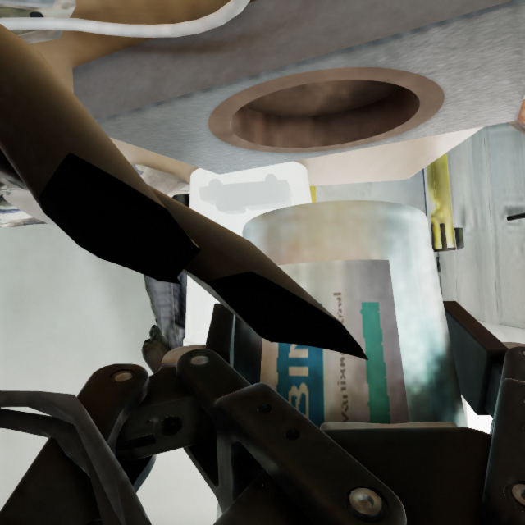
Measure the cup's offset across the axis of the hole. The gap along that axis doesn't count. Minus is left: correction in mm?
-1 mm

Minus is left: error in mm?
1 mm

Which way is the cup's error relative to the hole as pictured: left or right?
Right

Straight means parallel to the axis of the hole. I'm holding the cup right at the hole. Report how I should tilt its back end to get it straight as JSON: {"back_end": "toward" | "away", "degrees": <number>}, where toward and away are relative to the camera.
{"back_end": "away", "degrees": 9}

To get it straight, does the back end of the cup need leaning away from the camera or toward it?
Away from the camera

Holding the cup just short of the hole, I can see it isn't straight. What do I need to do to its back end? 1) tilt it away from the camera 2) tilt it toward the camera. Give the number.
1
